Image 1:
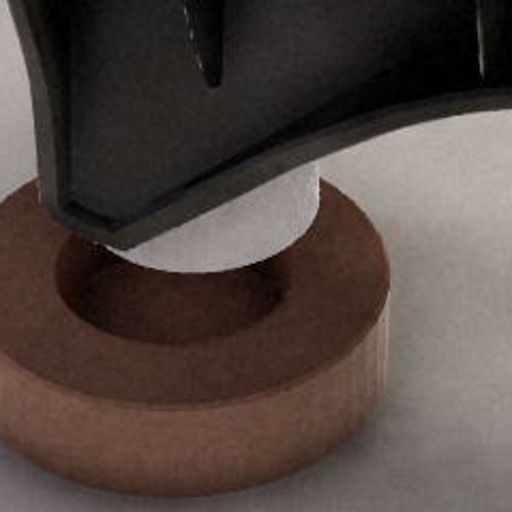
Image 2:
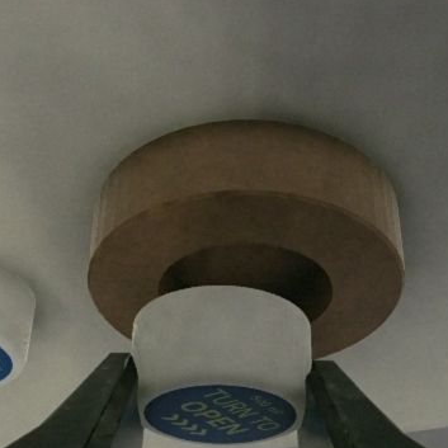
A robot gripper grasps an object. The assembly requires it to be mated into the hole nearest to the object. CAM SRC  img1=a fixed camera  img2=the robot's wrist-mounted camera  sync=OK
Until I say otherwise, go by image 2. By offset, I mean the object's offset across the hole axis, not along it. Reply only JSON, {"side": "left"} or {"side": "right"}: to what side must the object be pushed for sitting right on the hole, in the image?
{"side": "right"}
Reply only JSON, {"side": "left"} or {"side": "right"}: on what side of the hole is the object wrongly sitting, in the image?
{"side": "left"}
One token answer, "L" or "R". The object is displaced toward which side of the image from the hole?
L
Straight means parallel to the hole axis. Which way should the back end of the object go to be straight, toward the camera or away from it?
Toward the camera, by 3°.
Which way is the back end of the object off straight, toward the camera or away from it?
Away from the camera, by 3°.
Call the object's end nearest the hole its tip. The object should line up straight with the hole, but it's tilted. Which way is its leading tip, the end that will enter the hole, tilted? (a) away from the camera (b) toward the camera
b
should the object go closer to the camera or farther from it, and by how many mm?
farther from the camera, 2 mm
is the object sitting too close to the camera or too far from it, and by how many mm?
too close to the camera, 2 mm
